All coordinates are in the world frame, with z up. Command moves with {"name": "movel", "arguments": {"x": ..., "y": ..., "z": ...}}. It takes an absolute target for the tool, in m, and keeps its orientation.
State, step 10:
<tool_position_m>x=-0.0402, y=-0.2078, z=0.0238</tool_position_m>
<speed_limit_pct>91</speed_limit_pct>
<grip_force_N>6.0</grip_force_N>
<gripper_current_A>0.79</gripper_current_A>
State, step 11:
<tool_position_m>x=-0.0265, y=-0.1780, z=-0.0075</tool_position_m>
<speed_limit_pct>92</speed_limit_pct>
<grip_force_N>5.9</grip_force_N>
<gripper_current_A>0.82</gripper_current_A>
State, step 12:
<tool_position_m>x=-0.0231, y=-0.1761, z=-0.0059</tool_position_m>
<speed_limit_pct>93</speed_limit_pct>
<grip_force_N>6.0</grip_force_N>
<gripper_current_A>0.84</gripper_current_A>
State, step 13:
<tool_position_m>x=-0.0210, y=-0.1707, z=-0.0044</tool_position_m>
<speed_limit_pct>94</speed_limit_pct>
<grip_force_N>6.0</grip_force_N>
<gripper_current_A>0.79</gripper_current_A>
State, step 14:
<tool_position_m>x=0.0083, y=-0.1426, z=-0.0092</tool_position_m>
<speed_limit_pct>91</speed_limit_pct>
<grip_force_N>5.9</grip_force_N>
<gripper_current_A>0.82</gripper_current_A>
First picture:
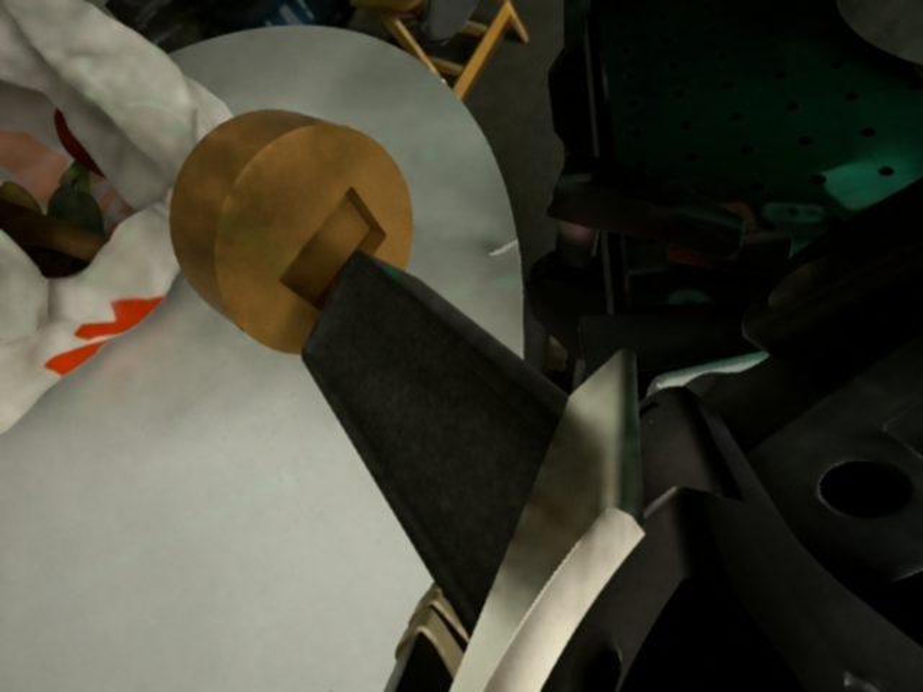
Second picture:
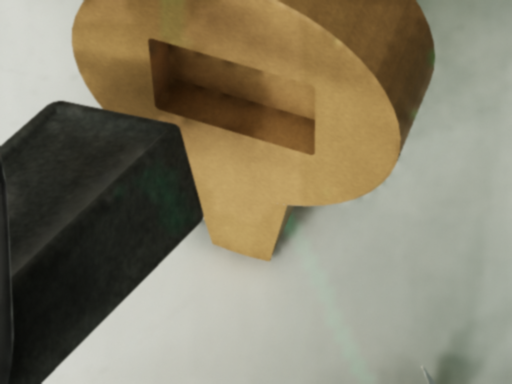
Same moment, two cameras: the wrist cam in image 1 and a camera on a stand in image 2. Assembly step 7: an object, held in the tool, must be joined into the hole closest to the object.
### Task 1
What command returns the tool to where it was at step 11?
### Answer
{"name": "movel", "arguments": {"x": -0.0265, "y": -0.1780, "z": -0.0075}}
